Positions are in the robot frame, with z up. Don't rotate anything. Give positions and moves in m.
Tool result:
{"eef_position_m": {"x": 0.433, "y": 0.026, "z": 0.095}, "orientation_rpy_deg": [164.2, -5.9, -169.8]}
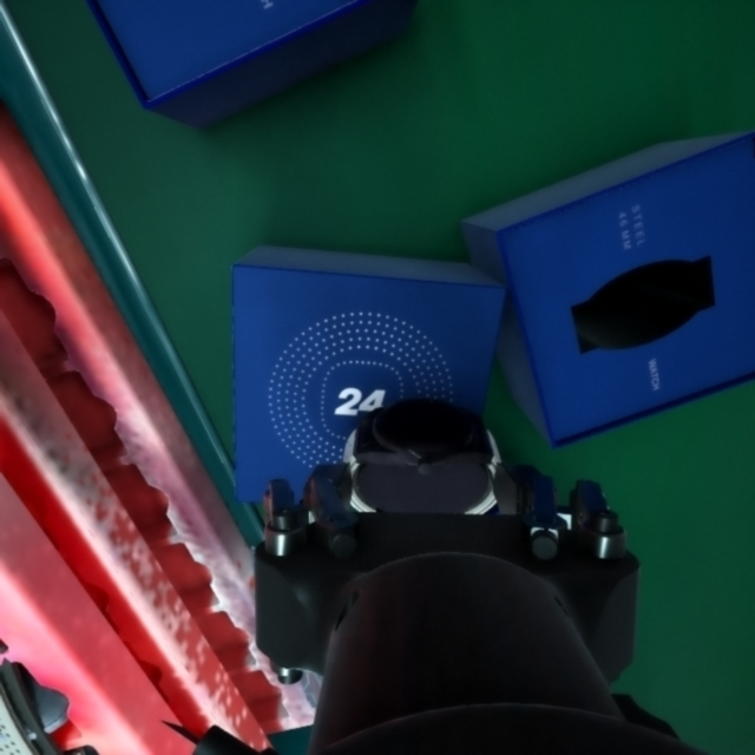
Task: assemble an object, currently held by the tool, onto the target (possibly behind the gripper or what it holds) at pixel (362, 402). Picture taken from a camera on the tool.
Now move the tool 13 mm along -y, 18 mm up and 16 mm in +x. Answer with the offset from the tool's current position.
{"x": 0.016, "y": -0.013, "z": 0.018}
